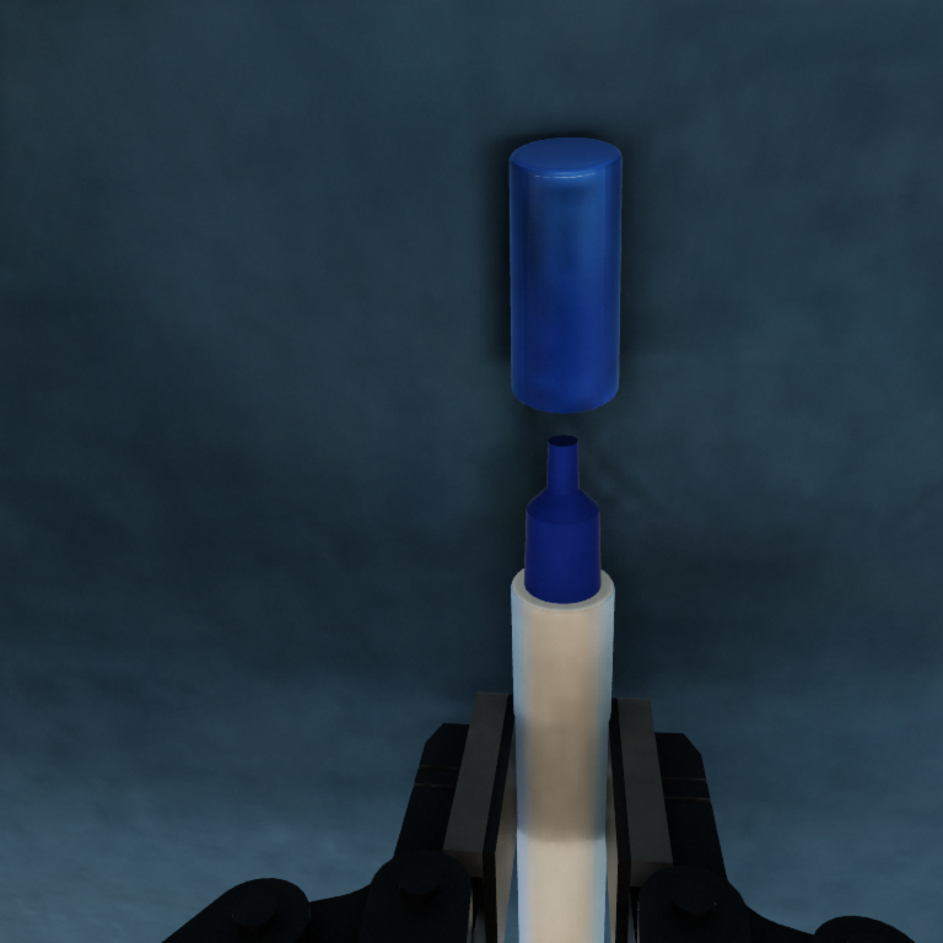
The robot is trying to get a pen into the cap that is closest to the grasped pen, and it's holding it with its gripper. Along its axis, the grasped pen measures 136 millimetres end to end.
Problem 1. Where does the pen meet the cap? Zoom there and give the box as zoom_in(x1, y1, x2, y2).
zoom_in(370, 320, 730, 680)
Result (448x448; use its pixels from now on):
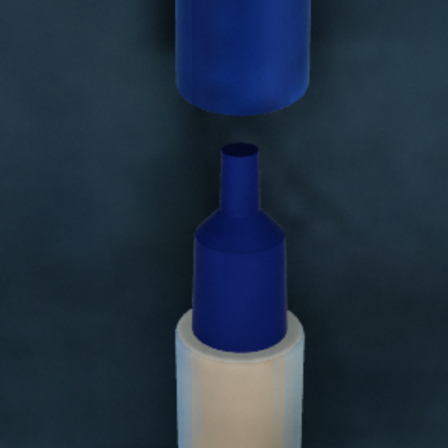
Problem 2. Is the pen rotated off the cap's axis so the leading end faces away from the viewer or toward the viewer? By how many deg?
11° away
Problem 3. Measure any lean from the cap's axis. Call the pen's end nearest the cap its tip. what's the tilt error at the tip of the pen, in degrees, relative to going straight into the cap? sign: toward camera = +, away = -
-11°
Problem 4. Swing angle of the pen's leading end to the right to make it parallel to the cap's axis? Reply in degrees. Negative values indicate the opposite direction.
0
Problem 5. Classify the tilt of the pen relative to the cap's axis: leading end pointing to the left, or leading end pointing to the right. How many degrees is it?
0°
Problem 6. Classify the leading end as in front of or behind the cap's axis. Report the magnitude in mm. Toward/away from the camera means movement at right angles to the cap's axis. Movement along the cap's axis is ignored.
4.1 mm in front
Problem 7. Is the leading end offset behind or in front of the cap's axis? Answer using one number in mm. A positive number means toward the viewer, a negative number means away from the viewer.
4.1
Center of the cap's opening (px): (242, 80)
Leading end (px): (240, 149)
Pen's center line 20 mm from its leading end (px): (239, 311)
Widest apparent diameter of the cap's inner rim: 123 px
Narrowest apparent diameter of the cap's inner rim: 63 px
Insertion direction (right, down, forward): [-0.06, -0.81, -0.58]
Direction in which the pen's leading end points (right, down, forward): [-0.04, -0.91, -0.41]
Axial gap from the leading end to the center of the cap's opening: 6.1 mm
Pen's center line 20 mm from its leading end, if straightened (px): (239, 291)
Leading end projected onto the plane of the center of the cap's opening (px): (240, 101)
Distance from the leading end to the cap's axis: 4.2 mm
